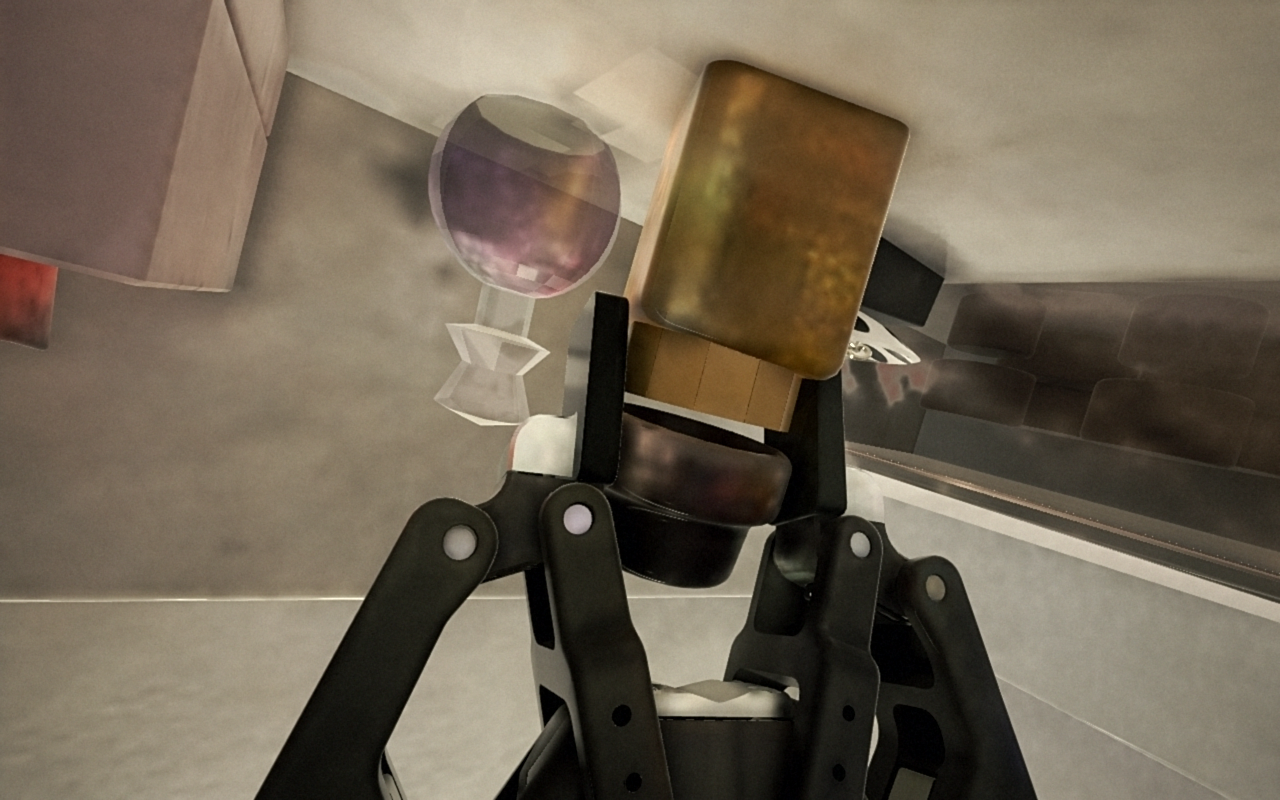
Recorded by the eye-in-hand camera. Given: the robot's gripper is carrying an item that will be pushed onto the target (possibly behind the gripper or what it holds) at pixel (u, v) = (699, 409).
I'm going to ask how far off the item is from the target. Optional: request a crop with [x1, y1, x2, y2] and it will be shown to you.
[520, 280, 850, 610]
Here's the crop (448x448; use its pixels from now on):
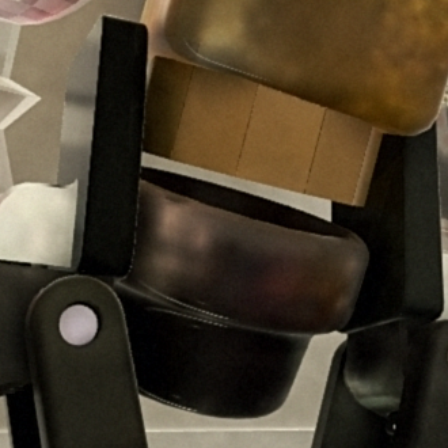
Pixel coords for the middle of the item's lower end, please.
(233, 198)
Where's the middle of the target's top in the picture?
(244, 176)
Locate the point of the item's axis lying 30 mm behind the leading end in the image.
(182, 370)
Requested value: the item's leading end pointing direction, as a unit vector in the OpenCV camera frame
[0.28, -0.96, -0.08]
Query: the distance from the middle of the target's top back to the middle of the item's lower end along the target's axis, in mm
4 mm
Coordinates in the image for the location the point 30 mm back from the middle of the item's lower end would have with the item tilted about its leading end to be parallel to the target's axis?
(188, 375)
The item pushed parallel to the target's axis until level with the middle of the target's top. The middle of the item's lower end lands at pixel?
(239, 175)
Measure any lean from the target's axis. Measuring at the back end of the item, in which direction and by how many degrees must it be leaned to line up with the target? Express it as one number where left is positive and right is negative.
-2°
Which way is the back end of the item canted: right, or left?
It's canted left.
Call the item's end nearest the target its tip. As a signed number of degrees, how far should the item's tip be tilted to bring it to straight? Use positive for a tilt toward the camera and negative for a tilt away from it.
-3°
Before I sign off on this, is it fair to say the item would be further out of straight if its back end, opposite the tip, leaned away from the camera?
Yes
